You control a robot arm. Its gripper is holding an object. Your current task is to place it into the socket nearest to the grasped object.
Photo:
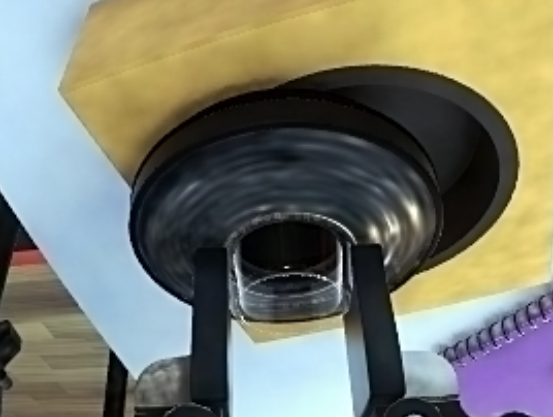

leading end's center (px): [284, 195]
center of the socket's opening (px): [358, 199]
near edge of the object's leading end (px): [265, 89]
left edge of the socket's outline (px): [214, 215]
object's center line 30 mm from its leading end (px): [290, 292]
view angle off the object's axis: 47°
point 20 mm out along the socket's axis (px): [367, 260]
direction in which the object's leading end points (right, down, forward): [-0.05, -0.76, 0.64]
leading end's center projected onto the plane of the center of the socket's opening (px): [284, 190]
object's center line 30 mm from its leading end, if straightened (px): [290, 295]
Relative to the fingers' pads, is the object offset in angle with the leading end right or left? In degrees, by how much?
0°
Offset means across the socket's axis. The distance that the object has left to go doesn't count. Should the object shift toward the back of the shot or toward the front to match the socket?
Toward the back
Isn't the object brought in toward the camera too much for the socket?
Yes
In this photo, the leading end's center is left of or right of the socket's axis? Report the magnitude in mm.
left, 19.3 mm
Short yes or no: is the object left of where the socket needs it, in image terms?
Yes
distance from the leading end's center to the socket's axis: 20.5 mm
